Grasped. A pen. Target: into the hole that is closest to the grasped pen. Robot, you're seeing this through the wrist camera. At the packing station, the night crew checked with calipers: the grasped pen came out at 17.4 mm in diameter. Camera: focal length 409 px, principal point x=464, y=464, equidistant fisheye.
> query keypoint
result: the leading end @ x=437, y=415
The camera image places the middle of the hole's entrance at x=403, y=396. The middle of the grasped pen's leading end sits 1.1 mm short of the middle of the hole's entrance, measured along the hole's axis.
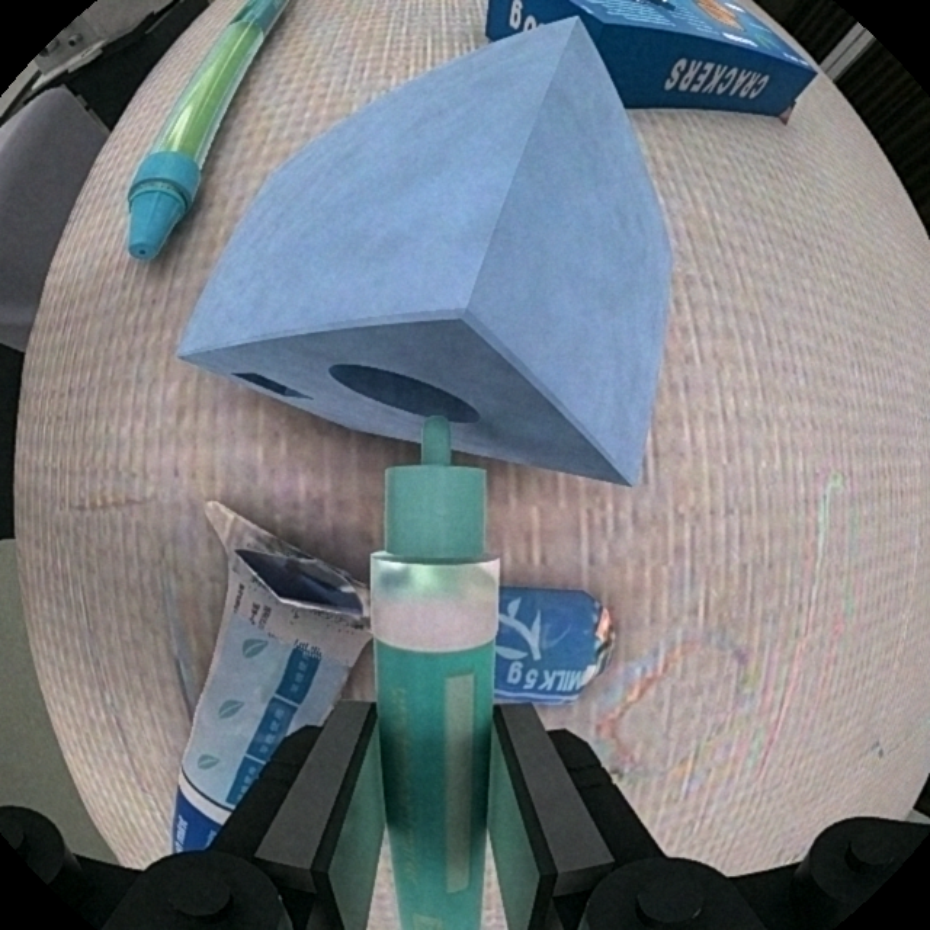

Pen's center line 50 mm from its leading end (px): x=436, y=749
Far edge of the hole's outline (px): x=402, y=410
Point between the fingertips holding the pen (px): x=435, y=774
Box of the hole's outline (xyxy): [328, 364, 480, 423]
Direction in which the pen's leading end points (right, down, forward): [0.01, -0.99, 0.10]
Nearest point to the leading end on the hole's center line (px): x=401, y=403
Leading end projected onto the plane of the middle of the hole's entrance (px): x=439, y=407

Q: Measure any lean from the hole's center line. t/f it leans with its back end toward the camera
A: true

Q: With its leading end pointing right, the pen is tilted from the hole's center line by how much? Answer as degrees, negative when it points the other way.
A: -16

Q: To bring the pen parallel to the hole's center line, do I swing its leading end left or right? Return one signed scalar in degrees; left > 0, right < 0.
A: -16

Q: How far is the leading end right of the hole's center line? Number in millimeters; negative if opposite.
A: 5.2
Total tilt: 16°
